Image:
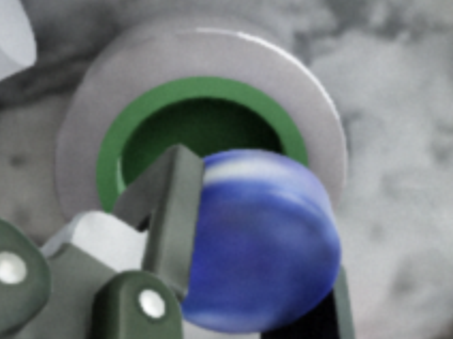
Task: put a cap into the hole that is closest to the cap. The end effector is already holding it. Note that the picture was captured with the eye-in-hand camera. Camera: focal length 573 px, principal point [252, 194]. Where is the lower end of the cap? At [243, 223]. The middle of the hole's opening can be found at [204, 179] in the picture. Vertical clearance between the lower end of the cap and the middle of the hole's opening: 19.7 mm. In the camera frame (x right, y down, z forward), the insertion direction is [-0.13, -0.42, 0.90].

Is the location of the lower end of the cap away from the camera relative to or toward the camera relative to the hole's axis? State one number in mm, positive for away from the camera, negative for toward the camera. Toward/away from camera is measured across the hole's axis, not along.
4
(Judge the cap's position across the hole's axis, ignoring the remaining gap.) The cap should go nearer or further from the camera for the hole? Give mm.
Nearer, 4 mm.
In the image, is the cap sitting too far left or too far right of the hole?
Right
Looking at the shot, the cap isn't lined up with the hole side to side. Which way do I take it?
Left
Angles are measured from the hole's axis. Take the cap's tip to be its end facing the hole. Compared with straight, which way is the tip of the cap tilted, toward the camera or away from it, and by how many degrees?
Toward the camera, 8.3°
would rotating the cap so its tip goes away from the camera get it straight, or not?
yes
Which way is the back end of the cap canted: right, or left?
It's canted left.
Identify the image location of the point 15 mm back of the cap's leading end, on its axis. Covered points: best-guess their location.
[247, 268]
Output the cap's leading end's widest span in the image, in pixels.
177 px
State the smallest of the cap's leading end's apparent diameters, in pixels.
137 px
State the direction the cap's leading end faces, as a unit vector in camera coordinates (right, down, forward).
[-0.06, -0.56, 0.83]
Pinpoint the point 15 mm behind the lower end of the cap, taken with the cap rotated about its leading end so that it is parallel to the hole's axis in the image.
[252, 259]
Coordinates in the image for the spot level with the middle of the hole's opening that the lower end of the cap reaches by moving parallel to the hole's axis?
[234, 187]
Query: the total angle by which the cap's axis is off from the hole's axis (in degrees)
9.7 degrees
